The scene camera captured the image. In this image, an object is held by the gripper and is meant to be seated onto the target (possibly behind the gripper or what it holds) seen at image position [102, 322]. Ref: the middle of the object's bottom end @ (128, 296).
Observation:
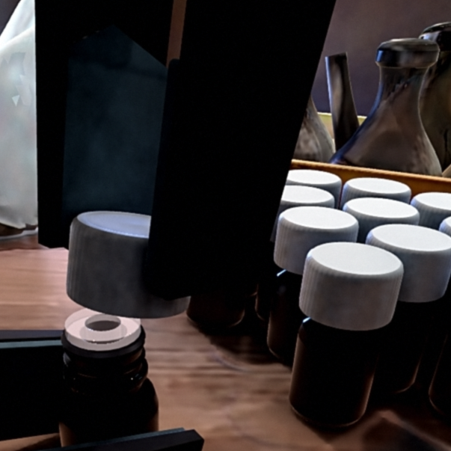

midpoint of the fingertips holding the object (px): (148, 257)
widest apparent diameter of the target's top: 77 px
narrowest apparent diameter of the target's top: 36 px
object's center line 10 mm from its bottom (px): (133, 252)
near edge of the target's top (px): (103, 341)
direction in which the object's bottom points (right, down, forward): [-0.15, 0.90, 0.41]
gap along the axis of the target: 5.7 mm
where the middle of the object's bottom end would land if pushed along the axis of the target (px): (129, 318)
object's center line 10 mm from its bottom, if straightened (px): (126, 253)

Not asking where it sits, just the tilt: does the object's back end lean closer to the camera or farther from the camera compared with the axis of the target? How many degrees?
7 deg farther

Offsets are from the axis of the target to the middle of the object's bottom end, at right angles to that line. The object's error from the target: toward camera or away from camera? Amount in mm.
Away from camera, 1.1 mm.

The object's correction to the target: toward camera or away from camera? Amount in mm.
Toward camera, 1.1 mm.

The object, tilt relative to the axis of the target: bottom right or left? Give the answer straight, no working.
left

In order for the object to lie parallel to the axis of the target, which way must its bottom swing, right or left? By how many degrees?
8 deg right

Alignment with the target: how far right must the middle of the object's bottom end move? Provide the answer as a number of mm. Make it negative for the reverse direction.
-6.0

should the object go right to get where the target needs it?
no
